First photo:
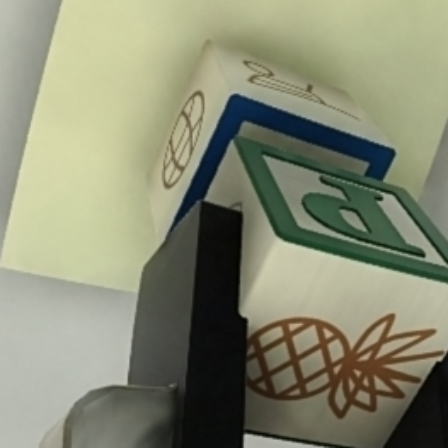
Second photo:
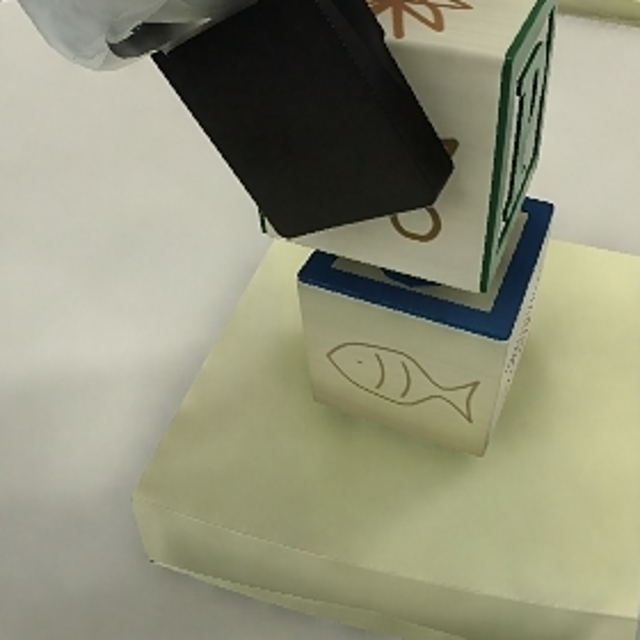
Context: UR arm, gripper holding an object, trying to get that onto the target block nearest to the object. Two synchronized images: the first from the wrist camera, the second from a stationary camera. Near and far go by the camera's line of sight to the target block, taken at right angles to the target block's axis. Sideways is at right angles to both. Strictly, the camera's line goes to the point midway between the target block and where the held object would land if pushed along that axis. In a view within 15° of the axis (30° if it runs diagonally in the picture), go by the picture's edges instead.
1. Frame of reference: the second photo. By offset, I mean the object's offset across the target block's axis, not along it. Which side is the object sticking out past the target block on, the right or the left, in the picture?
left
